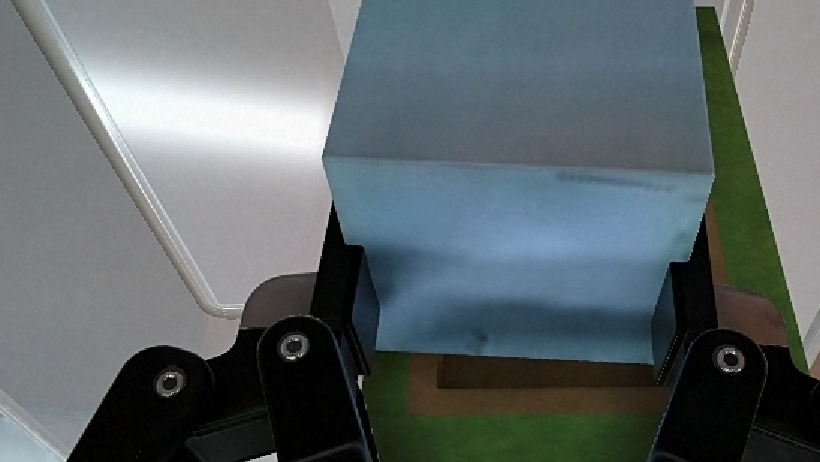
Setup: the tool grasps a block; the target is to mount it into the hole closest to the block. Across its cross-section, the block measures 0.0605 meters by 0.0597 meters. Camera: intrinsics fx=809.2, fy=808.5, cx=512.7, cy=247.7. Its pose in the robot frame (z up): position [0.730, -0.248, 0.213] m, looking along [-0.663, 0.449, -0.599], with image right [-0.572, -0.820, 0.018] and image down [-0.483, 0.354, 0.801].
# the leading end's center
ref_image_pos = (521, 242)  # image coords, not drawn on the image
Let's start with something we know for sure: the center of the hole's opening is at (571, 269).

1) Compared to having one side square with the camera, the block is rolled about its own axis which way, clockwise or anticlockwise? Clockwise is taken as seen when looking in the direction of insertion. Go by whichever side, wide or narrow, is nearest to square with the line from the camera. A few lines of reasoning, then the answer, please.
Across its leading end, its midline runs from (394, 237) to (651, 248)
Square to the camera, that would run from (393, 240) to (650, 245)
So it's rolled about 2° clockwise
Answer: clockwise
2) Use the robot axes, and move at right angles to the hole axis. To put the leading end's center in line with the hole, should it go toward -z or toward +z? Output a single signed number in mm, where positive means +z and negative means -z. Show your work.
Move to the right ≈ 11.9 mm, along [-0.57, -0.81, 0.10]
Move away from the viewer ≈ -2.5 mm, along [-0.05, -0.08, -1.00]
z: 11.9 × 0.1 + -2.5 × -1.0 = 3.7 mm
Answer: 3.7
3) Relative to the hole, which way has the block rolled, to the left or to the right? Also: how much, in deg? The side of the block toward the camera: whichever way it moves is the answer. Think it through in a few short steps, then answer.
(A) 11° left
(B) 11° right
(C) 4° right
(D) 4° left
Across its leading end, its midline runs from (394, 237) to (651, 248)
Matched to the hole, that would run from (393, 244) to (650, 241)
So it's rolled about 4° to the left
Answer: D
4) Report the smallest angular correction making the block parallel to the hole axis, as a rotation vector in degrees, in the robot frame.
[1, 1, 0]
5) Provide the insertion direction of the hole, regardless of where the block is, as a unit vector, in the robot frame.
[-0.82, 0.58, 0.00]
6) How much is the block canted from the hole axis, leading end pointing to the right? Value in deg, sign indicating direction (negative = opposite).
0
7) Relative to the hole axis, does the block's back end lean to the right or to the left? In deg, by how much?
0°
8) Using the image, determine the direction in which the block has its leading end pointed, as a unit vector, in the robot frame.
[-0.82, 0.57, -0.02]
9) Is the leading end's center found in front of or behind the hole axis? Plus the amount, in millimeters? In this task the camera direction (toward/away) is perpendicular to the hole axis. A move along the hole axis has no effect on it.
2.5 mm behind
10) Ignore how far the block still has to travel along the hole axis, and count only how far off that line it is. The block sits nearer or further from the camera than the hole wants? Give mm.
Further, 2.5 mm.
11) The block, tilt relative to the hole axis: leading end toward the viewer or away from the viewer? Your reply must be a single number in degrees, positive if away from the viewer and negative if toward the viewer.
1
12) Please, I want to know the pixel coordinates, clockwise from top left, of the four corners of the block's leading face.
(410, 142), (645, 151), (657, 365), (374, 351)
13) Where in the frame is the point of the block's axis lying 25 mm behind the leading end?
(523, 171)
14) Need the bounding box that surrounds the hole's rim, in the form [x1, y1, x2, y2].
[436, 171, 722, 388]
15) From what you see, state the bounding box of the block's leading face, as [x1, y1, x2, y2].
[374, 142, 657, 365]
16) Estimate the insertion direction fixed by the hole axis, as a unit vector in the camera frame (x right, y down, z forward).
[-0.01, 0.60, 0.80]
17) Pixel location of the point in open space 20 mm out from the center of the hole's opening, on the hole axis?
(577, 215)
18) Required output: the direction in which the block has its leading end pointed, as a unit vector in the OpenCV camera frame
[0.00, 0.58, 0.81]
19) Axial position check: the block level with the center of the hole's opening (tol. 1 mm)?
no
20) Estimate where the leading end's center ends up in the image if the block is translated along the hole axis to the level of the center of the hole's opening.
(521, 257)
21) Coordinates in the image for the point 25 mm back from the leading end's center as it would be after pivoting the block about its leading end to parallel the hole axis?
(523, 170)
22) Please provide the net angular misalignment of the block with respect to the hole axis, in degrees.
1
